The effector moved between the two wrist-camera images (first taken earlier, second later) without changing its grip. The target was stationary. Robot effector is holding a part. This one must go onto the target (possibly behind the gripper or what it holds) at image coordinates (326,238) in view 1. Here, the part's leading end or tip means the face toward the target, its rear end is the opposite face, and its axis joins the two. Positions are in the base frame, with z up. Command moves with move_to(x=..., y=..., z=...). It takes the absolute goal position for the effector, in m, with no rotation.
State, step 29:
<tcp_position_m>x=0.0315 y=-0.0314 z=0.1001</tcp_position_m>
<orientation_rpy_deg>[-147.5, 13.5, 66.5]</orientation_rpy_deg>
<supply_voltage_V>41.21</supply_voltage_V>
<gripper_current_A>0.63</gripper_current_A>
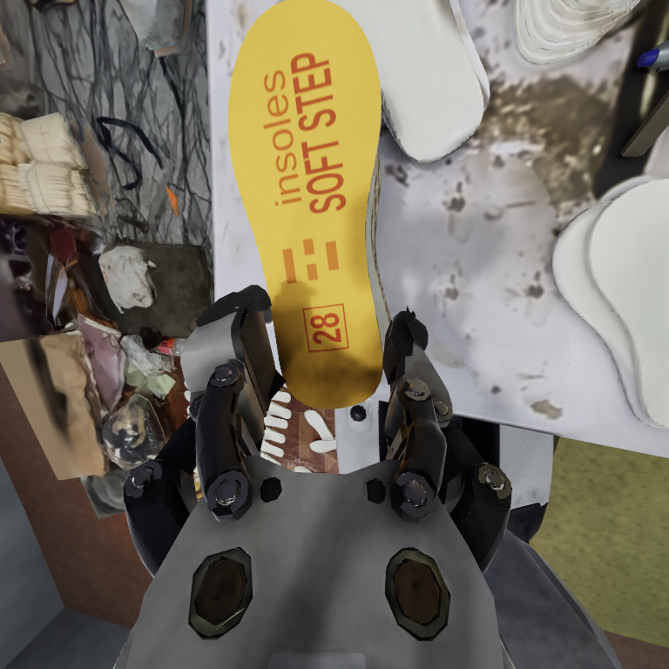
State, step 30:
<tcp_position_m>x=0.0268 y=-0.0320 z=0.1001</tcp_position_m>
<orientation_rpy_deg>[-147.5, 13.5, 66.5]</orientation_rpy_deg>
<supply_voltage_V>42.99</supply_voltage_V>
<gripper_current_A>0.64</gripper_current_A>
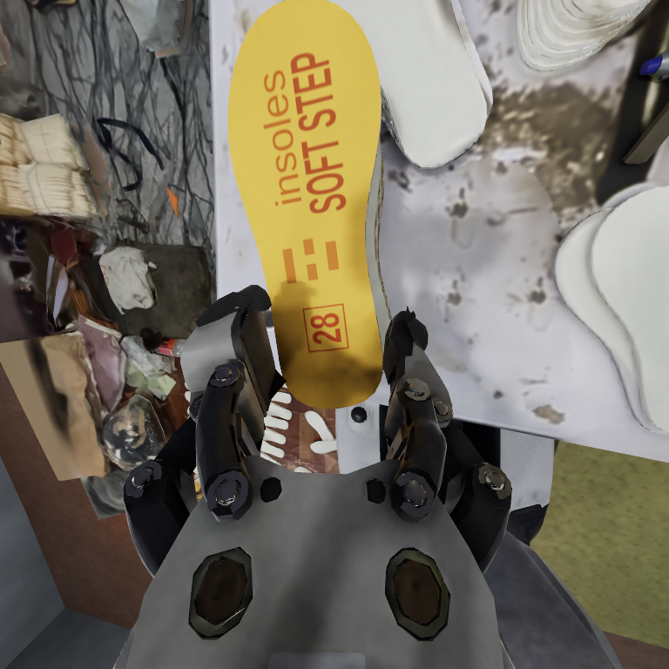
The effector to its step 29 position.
move_to(x=0.0315, y=-0.0314, z=0.1001)
